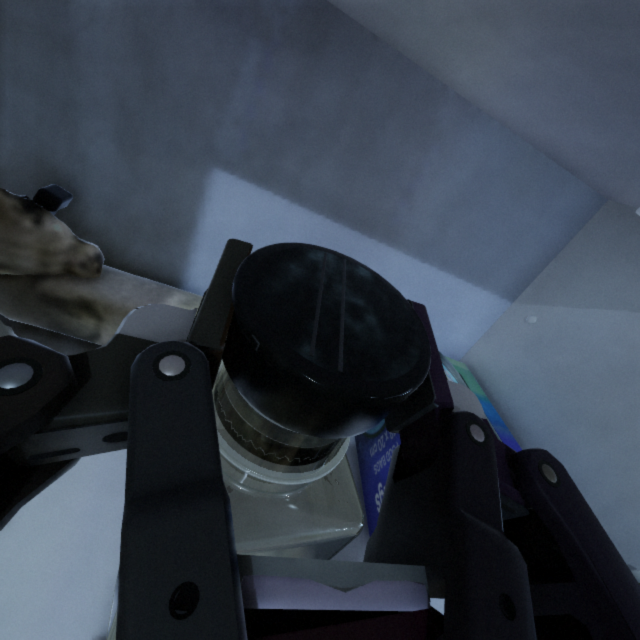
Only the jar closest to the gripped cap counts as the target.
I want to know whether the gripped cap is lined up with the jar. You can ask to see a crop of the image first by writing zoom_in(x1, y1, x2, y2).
zoom_in(180, 180, 510, 510)
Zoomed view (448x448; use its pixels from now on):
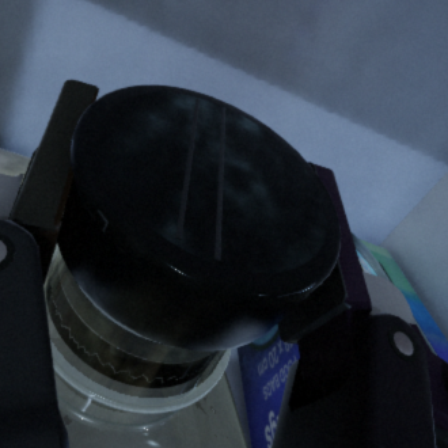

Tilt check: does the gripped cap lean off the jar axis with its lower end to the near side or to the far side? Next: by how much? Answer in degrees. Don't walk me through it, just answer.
far side, 9.9°

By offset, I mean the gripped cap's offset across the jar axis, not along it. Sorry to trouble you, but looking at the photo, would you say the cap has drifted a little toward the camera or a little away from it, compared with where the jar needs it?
toward

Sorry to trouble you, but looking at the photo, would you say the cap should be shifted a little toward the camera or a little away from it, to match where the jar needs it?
away

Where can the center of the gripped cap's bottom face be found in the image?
(181, 230)

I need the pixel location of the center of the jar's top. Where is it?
(161, 262)

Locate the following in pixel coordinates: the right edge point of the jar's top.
(248, 313)

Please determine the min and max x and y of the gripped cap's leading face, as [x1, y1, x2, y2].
[53, 146, 290, 352]

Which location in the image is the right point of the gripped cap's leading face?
(289, 294)

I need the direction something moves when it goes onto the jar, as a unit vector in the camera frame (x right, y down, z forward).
[-0.42, 0.77, 0.48]

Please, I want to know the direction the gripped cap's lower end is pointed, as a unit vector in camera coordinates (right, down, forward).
[-0.39, 0.68, 0.63]

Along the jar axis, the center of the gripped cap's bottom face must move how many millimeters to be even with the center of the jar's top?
13.7 mm

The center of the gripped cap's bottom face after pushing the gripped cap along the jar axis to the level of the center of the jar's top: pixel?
(157, 271)

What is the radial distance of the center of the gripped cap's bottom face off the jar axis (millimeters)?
3.7 mm

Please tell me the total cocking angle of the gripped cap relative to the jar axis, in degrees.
9.9°
